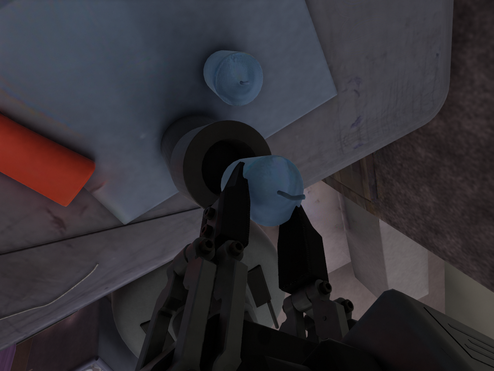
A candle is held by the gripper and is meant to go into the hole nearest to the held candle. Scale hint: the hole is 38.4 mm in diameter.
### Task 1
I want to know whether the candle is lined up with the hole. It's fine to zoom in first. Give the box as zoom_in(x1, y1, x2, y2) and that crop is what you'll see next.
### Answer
zoom_in(170, 100, 340, 270)
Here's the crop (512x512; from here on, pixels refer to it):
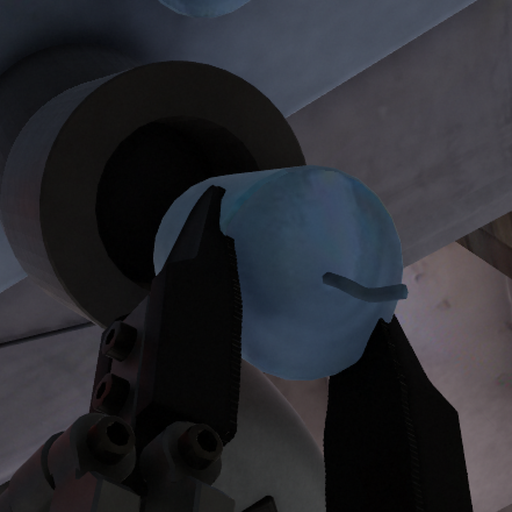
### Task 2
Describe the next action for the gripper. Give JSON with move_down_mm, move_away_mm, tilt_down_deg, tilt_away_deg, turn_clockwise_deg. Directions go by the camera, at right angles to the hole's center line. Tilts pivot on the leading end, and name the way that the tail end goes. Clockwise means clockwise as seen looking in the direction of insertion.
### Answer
{"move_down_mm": -8.3, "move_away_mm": -9.7, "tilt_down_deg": 0, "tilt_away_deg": 0, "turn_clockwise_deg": 0}
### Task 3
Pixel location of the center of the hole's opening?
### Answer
(184, 207)
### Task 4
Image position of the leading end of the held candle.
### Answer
(225, 254)
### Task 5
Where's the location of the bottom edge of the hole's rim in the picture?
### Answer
(168, 296)
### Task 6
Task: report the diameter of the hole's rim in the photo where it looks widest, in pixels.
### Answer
182
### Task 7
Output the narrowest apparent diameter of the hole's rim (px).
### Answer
170
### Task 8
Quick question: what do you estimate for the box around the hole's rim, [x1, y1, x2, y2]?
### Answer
[95, 115, 266, 297]
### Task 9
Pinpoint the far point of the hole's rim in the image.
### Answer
(265, 222)
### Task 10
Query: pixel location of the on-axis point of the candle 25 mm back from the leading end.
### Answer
(275, 265)
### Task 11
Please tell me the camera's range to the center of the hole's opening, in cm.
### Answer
20.9 cm
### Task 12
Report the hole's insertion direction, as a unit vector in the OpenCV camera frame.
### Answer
[-0.38, -0.09, 0.92]
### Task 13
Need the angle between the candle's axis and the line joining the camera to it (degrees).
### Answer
23
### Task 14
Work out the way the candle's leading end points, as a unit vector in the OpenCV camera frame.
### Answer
[-0.39, -0.09, 0.92]
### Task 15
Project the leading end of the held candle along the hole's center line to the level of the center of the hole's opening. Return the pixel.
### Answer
(218, 252)
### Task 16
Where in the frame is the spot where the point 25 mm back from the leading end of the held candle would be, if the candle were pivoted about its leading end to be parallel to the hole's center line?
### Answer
(274, 265)
